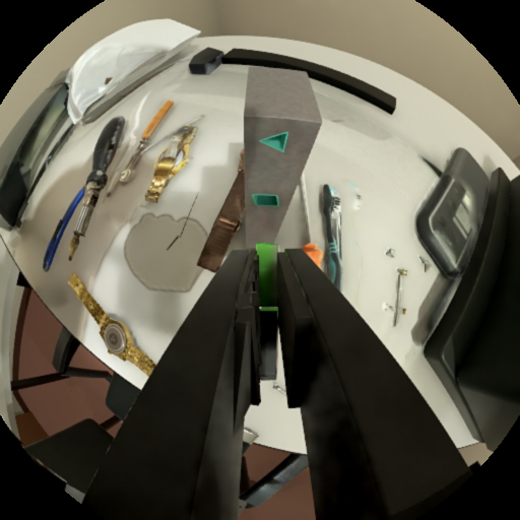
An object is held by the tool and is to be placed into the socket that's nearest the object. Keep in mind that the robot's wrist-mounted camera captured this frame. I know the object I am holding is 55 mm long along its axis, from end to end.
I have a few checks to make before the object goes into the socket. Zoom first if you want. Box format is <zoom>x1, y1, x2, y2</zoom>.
<zoom>170, 170, 370, 370</zoom>
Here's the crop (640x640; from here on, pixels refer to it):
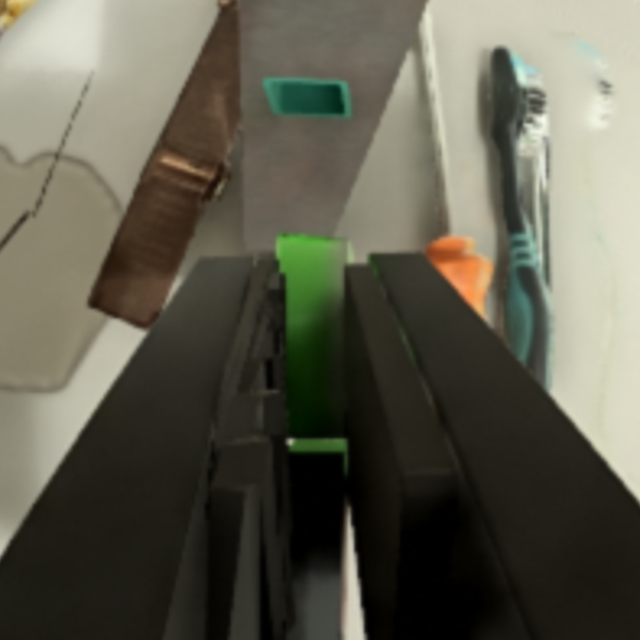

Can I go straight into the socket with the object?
Not yet. Shift the object 0.8 mm left and 6.9 mm to the far side. Then slide it straight in.

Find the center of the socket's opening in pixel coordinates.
(309, 98)

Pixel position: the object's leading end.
(316, 239)

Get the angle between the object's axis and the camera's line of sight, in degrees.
73°

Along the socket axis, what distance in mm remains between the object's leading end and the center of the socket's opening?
24.2 mm

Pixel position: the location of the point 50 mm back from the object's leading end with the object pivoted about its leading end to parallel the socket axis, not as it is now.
(315, 633)

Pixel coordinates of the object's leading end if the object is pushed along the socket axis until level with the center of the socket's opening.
(315, 75)
